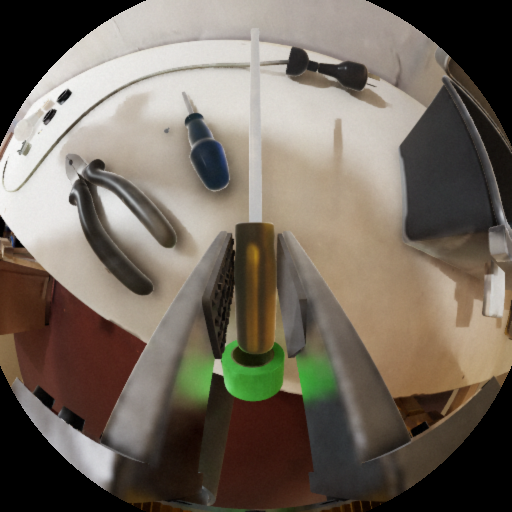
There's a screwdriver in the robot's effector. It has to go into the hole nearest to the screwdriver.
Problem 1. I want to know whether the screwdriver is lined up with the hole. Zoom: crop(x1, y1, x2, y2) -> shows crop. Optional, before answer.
crop(120, 190, 340, 410)
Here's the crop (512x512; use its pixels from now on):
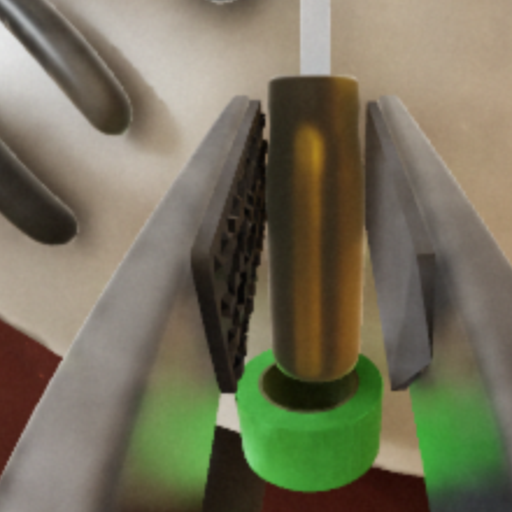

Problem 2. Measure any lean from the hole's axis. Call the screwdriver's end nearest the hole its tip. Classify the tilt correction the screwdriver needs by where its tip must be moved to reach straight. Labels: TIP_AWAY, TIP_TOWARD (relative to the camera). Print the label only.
TIP_AWAY

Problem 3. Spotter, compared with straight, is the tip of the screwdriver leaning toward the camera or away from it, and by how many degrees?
Toward the camera, 2°

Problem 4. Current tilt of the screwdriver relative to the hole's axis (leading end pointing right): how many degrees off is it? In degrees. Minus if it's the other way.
-1

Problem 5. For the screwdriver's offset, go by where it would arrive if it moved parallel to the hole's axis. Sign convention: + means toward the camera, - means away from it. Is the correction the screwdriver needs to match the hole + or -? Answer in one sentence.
The correction is +.
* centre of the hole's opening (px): (308, 381)
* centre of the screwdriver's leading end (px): (316, 365)
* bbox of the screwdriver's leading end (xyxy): [279, 346, 353, 387]
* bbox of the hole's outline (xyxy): [262, 355, 355, 410]
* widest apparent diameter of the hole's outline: 93 px
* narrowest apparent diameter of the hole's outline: 55 px
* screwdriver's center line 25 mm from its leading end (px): (315, 268)
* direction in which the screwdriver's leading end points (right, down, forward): [0.01, 0.99, 0.13]
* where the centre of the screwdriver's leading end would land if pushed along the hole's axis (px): (316, 370)
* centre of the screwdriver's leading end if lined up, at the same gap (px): (308, 376)
